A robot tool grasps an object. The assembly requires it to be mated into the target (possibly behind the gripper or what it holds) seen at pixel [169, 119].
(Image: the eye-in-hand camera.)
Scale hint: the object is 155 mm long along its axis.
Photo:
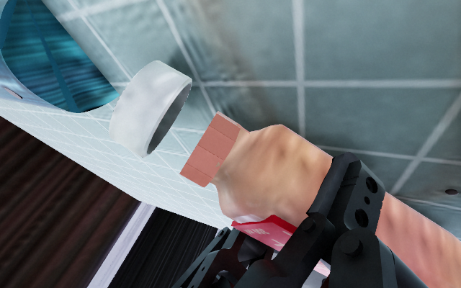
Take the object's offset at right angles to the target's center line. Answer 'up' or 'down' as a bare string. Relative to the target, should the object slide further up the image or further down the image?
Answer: up
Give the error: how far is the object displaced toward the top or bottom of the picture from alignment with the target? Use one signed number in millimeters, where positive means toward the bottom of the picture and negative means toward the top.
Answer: +3 mm
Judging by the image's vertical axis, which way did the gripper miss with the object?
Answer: Down
